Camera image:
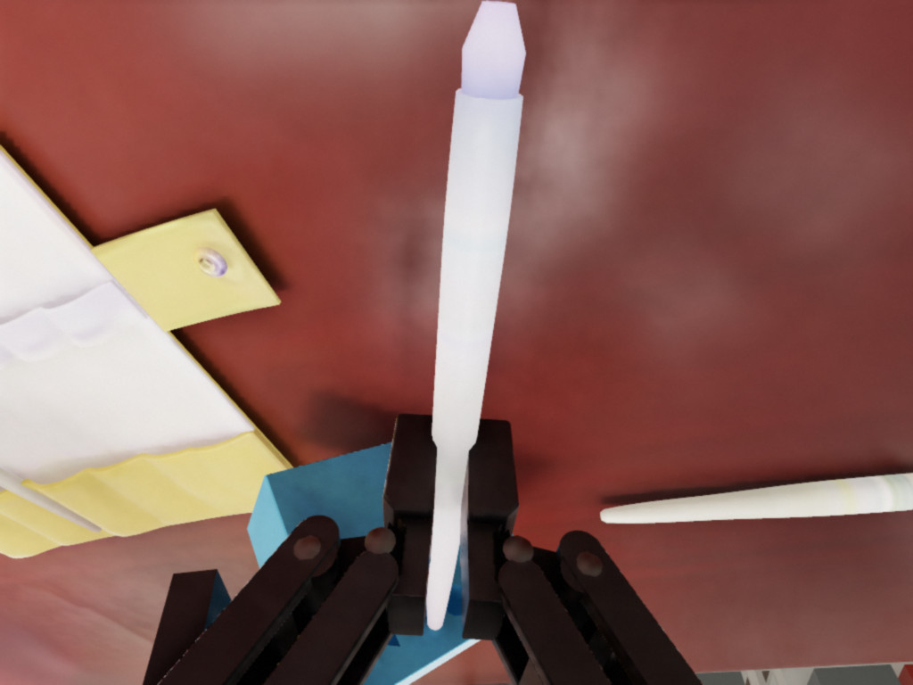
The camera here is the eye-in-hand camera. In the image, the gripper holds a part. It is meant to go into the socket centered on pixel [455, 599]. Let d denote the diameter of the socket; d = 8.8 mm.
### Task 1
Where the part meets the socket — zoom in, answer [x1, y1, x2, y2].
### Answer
[370, 515, 540, 685]
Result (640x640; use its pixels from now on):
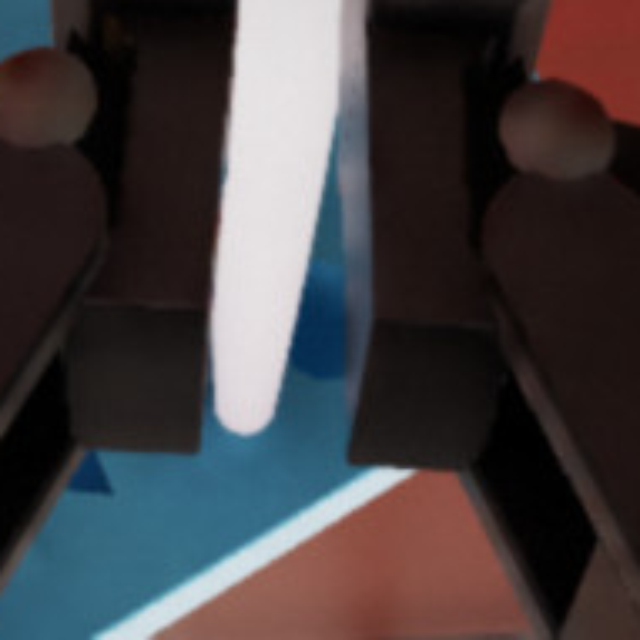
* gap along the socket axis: 0 mm
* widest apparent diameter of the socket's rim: 124 px
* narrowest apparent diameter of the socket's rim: 100 px
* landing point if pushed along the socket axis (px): [242, 412]
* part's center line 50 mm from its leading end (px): [280, 56]
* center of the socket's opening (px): [320, 318]
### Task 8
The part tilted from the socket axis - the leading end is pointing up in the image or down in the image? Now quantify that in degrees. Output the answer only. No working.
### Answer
down, 2 degrees
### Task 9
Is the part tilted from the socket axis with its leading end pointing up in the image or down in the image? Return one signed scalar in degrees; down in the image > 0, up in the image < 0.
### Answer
2
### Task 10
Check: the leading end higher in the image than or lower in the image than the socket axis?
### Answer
lower
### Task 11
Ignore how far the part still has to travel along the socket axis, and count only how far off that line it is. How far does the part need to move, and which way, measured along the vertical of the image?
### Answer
8 mm toward the top
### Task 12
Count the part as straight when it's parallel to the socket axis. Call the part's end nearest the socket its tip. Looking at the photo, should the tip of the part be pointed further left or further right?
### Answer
It should be pointed further left.
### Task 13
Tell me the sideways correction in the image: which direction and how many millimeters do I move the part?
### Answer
Right, 6 mm
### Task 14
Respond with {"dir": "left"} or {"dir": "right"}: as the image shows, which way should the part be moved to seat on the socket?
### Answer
{"dir": "right"}
